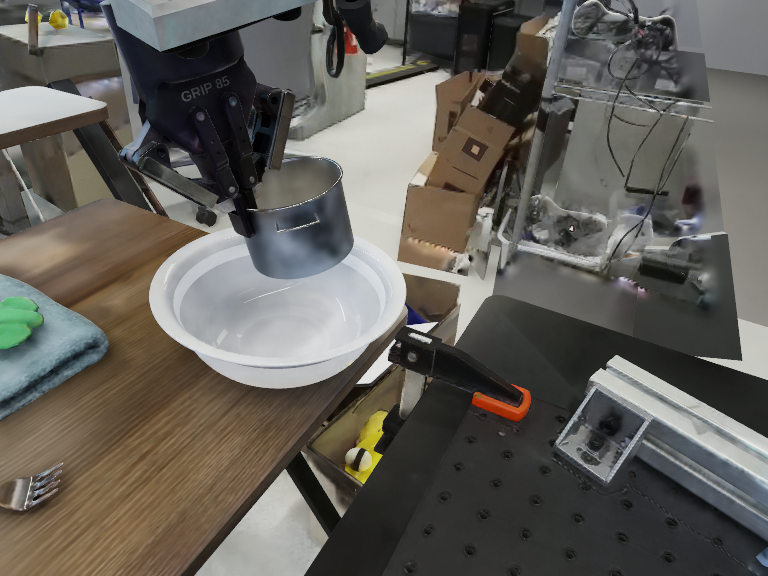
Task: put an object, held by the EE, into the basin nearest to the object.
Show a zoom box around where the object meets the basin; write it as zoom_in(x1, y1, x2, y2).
zoom_in(30, 90, 450, 510)
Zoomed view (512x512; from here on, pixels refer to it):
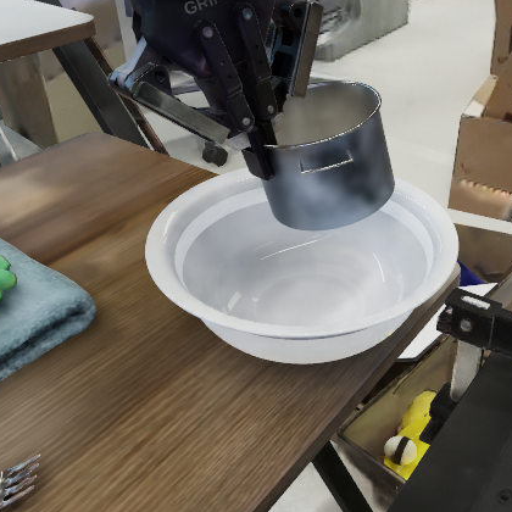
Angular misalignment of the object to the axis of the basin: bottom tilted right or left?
right
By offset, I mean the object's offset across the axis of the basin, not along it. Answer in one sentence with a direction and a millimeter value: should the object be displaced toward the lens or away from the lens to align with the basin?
It should be displaced 29 mm toward the lens.
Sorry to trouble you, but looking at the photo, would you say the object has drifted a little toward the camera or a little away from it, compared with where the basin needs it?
away
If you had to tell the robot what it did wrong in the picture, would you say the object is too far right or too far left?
I'd say it's too far right.
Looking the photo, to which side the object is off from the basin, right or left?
Right
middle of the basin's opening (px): [310, 234]
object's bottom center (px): [333, 194]
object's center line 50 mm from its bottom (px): [316, 132]
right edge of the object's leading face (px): [395, 182]
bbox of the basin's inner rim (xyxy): [159, 167, 451, 329]
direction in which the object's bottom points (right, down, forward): [0.15, 0.80, 0.58]
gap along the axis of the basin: 14 mm
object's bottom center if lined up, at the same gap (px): [310, 216]
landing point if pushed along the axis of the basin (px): [333, 212]
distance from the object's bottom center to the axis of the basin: 33 mm
